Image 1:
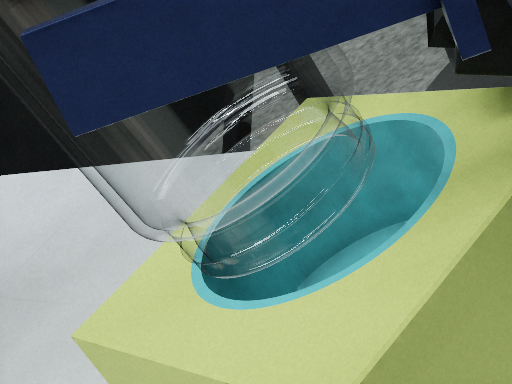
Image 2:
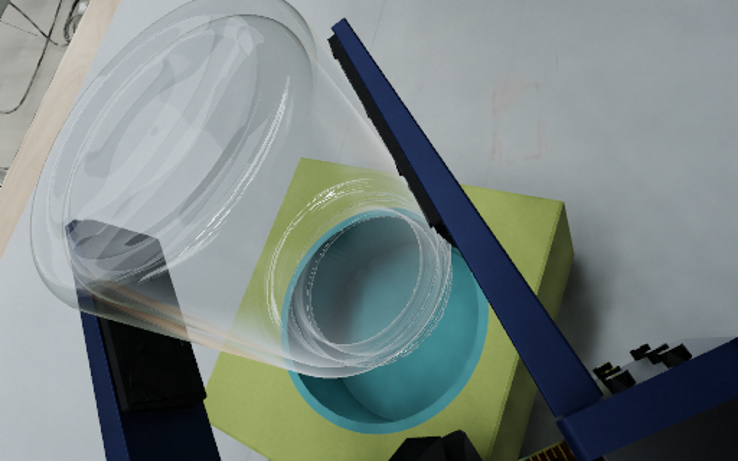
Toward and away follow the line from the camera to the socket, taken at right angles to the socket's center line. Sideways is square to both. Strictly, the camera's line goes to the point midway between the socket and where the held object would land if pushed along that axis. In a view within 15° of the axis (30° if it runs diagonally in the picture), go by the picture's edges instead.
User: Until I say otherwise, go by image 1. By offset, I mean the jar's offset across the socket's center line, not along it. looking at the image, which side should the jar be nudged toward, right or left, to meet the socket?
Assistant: right
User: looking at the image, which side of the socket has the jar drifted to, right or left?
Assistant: left
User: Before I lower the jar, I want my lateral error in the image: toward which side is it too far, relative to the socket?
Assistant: The left.
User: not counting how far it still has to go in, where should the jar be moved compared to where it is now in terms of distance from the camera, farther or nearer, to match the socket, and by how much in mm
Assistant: nearer, 6.8 mm
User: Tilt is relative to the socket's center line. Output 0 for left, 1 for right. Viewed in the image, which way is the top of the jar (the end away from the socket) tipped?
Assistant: 0
